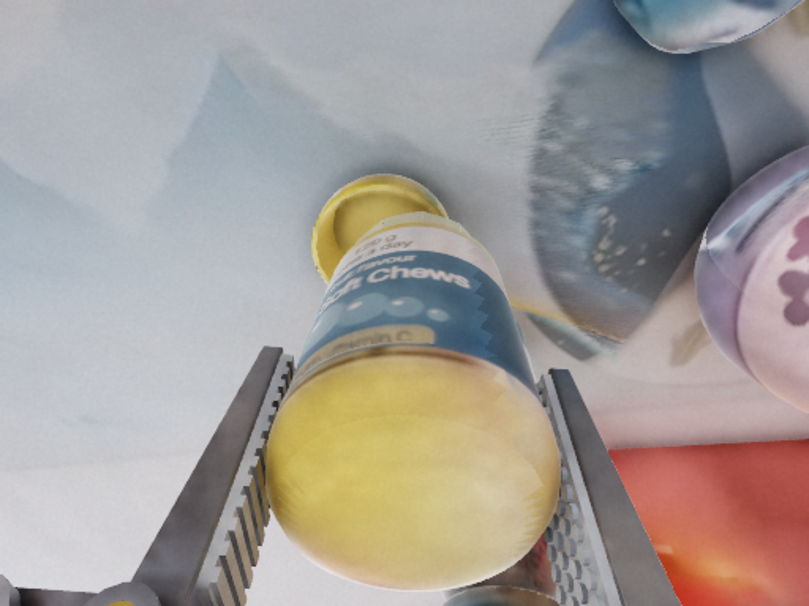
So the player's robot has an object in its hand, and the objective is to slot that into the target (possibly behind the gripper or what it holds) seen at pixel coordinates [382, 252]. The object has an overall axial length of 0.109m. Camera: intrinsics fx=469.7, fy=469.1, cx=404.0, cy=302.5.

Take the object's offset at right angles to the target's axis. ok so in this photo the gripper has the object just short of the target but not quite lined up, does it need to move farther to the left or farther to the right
farther to the left

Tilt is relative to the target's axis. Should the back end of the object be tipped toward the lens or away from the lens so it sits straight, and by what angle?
Away from the lens, 6°

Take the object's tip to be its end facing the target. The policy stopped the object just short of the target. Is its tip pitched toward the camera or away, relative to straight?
Its tip is pitched away from the camera.

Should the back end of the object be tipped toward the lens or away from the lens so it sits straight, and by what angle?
Away from the lens, 6°

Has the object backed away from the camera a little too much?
No

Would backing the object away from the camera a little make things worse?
No

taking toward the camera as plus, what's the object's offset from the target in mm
+1.8 mm
